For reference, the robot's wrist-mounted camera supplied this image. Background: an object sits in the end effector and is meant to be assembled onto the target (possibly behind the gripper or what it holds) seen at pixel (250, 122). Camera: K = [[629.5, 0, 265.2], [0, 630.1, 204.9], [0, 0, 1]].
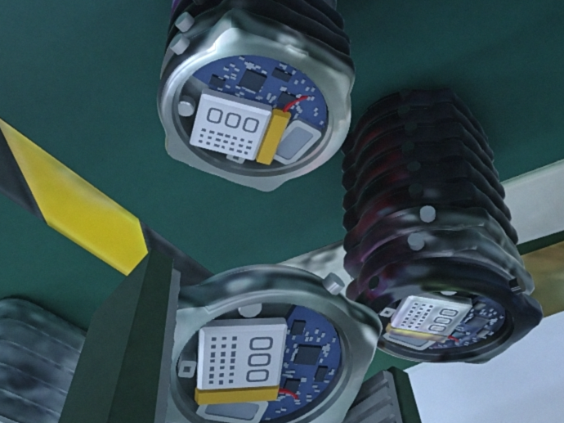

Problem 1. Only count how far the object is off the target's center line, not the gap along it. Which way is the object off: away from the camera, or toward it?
away
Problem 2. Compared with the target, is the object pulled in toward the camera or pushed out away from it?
Pushed out
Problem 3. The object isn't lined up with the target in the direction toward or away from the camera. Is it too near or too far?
Too far
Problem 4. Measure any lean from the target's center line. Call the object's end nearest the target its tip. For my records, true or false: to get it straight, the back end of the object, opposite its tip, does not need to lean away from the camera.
False
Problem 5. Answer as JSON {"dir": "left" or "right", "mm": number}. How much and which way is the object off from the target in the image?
{"dir": "right", "mm": 7.7}
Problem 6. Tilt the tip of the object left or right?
Right
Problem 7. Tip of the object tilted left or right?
Left
